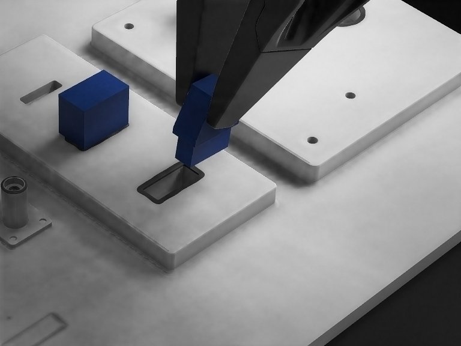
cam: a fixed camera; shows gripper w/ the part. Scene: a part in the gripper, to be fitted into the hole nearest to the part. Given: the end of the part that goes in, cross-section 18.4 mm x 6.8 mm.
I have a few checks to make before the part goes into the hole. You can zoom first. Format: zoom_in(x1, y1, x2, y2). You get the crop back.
zoom_in(120, 50, 300, 230)
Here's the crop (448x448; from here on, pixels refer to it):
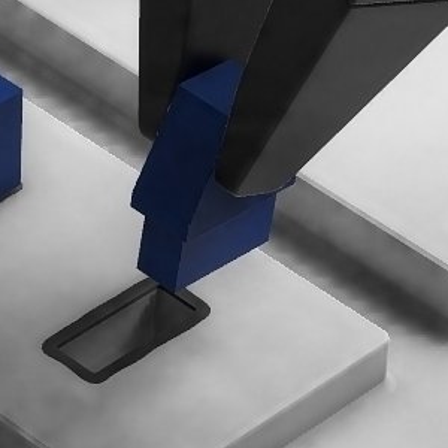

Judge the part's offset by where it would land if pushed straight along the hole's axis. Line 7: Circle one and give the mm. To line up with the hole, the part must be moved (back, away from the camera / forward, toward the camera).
Forward, toward the camera, 2.7 mm

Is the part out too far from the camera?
Yes

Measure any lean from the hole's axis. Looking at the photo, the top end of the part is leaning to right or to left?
right

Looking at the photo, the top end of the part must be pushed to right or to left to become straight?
left

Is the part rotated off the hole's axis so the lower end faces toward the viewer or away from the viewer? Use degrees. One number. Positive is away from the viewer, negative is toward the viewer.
-2

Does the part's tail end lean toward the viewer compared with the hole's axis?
no

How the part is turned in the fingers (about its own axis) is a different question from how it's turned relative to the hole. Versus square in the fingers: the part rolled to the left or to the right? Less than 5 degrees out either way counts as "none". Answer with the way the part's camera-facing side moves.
none

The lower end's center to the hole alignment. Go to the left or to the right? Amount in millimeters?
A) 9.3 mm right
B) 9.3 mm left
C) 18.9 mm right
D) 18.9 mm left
B

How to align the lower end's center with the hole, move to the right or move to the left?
left

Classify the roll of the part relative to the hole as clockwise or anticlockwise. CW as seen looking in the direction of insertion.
anticlockwise

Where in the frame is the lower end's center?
(202, 254)

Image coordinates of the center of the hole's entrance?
(127, 328)

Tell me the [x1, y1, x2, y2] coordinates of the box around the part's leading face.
[135, 216, 268, 293]

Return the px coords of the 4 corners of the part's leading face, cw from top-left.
(135, 268), (230, 216), (268, 240), (174, 293)

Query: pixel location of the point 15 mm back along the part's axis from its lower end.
(218, 161)

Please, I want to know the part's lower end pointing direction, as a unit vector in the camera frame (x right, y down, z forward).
[-0.15, 0.78, 0.60]

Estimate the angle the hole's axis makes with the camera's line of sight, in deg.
50

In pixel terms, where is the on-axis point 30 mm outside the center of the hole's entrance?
(136, 147)

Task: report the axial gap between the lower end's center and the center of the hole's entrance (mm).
11.0

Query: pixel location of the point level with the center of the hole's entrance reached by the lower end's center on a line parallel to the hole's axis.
(198, 319)

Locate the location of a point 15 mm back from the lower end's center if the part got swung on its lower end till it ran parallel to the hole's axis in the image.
(208, 163)

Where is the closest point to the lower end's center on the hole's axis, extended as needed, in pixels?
(130, 263)
